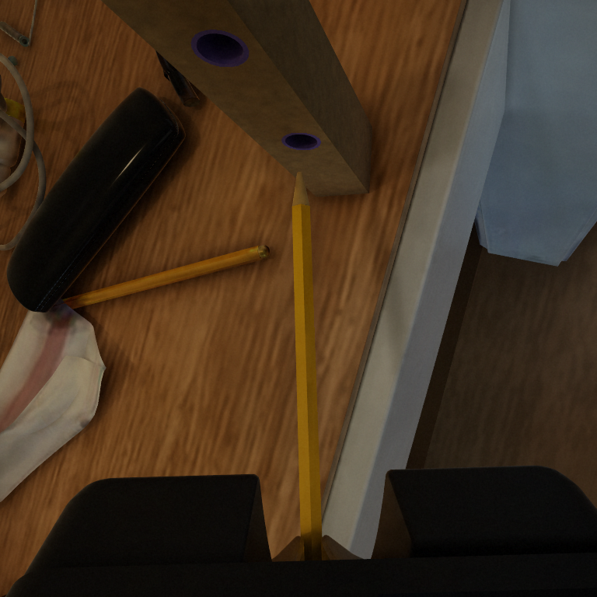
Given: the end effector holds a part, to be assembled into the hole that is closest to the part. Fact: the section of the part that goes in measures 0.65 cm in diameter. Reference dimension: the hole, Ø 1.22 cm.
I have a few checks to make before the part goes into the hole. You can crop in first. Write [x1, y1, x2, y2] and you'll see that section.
[240, 110, 400, 270]
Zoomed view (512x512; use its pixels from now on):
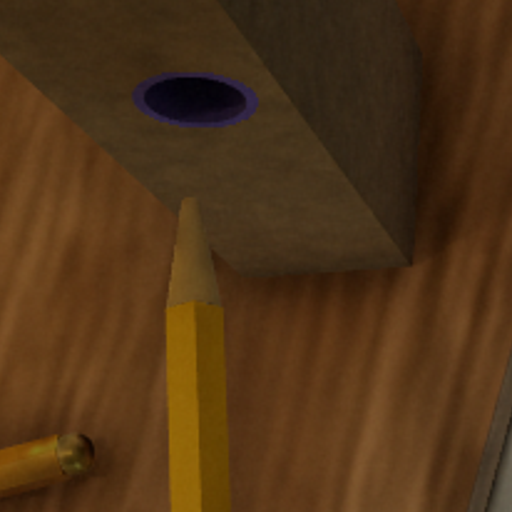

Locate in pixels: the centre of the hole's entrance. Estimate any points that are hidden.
[195, 101]

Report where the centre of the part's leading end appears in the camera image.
[190, 200]

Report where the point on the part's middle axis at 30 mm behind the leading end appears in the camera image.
[198, 439]

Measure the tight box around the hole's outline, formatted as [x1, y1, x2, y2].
[143, 77, 247, 123]

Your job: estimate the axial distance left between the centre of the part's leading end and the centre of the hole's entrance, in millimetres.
12 mm

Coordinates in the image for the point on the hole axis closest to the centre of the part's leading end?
[189, 195]

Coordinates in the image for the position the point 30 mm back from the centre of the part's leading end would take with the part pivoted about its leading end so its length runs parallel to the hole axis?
[175, 450]

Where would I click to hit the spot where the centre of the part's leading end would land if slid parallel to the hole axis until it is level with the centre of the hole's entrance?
[196, 107]

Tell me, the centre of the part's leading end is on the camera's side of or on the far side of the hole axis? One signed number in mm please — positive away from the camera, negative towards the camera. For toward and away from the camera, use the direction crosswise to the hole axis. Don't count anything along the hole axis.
2

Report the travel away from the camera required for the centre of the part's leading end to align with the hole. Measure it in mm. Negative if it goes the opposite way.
-2

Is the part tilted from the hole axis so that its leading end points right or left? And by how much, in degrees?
left, 5°

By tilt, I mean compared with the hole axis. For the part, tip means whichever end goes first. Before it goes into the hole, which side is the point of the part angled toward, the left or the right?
It's angled toward the left.

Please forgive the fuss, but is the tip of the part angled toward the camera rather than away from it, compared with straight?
No
